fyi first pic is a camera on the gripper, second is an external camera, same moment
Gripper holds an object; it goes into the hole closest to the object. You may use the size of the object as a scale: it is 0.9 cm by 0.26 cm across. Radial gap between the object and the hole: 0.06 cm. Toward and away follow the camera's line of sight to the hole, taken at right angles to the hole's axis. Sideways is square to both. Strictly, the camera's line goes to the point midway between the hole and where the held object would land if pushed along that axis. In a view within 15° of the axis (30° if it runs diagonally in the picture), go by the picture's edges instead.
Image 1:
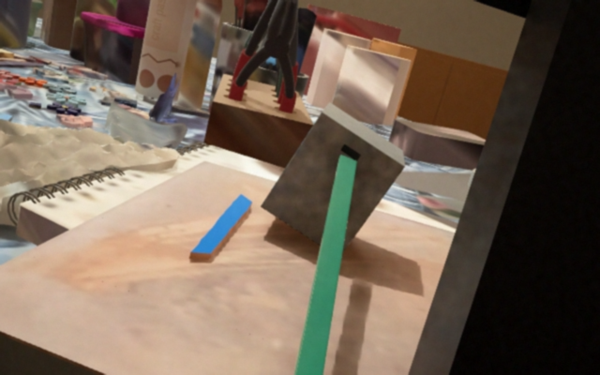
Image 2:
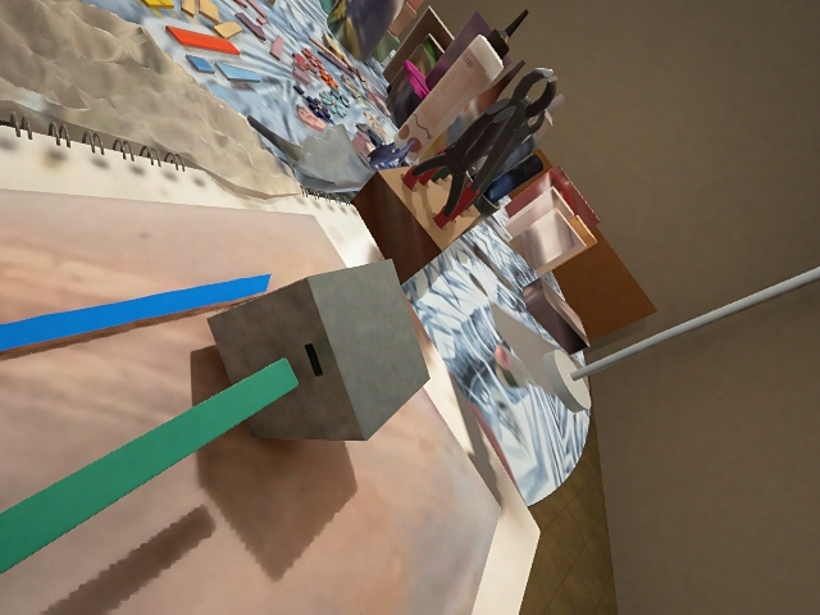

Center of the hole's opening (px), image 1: x=350, y=152
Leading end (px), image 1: x=348, y=159
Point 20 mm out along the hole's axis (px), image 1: x=348, y=160
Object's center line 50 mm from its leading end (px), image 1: x=339, y=204
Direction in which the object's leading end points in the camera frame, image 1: [0.14, -0.43, 0.89]
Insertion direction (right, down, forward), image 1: [0.14, -0.25, 0.96]
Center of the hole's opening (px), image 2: x=313, y=360
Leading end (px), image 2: x=292, y=371
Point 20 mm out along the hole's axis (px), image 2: x=253, y=391
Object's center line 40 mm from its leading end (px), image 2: x=116, y=474
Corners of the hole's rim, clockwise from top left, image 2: x=304, y=345, x=312, y=343, x=323, y=375, x=315, y=376
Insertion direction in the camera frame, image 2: [0.50, -0.24, 0.83]
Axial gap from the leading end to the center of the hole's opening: 0.64 cm
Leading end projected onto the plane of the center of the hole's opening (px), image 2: x=309, y=362
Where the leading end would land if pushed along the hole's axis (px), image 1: x=348, y=156

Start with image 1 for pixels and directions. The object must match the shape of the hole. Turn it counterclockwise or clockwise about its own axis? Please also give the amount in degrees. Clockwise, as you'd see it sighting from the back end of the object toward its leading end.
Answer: Clockwise, 11.3 deg

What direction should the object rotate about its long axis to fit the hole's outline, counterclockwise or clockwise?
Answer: Clockwise

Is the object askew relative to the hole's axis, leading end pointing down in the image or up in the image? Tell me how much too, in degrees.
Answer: Up, 10.9 deg

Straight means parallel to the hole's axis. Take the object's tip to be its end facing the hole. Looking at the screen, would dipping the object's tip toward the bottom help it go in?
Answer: Yes

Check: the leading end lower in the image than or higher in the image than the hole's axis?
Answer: Lower

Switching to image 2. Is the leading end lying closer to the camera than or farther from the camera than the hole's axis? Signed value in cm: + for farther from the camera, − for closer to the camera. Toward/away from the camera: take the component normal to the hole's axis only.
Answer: 0.25

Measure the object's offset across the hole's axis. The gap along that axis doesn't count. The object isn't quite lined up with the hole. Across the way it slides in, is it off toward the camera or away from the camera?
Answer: away
